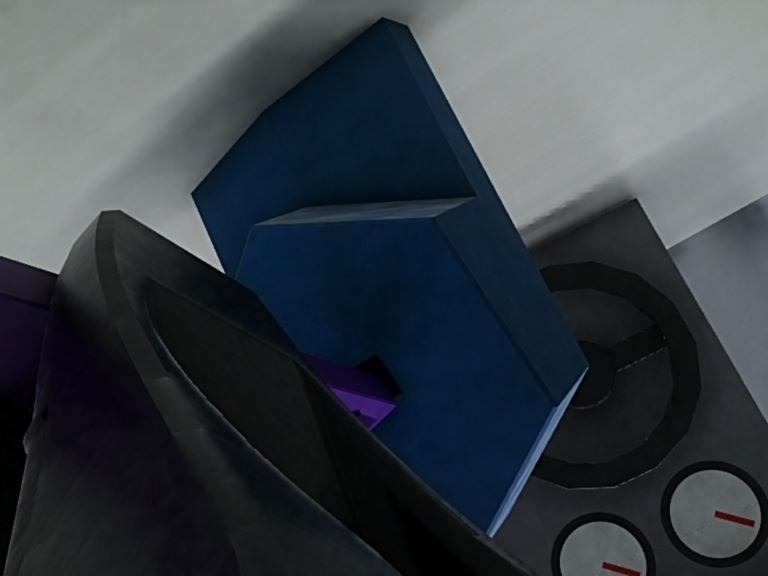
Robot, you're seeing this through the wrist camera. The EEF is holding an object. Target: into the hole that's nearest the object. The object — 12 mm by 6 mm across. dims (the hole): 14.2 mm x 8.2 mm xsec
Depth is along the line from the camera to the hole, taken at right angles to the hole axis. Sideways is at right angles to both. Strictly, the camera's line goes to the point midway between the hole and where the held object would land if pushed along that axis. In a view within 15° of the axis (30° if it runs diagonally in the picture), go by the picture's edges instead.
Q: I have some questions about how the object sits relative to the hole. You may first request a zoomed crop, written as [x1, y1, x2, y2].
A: [320, 340, 510, 530]
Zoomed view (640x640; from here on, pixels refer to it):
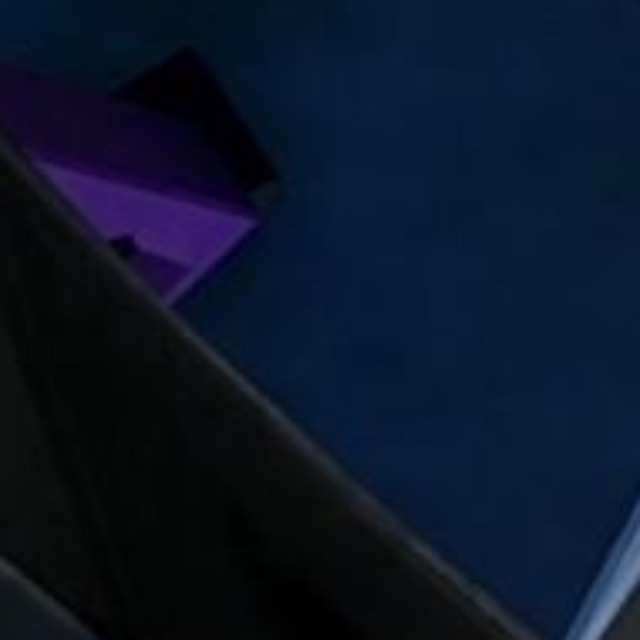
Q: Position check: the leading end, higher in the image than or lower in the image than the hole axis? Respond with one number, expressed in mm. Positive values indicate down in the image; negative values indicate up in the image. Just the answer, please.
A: 2.7
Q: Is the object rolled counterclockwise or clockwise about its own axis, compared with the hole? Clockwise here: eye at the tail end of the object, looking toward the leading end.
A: Counterclockwise
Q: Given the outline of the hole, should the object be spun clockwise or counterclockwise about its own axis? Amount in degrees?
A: Clockwise, 15°
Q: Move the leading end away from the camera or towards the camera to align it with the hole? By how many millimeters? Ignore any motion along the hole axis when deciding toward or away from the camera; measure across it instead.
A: Away, 0.5 mm
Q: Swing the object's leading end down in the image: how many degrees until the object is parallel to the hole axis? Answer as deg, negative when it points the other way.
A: -25
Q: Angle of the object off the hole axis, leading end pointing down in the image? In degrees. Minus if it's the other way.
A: 25
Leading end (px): (137,256)
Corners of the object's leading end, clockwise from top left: (15,292), (195,118), (265,217), (80,394)
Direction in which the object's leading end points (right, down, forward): [0.50, 0.25, 0.83]
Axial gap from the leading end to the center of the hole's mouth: 3.6 mm
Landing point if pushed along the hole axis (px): (174,226)
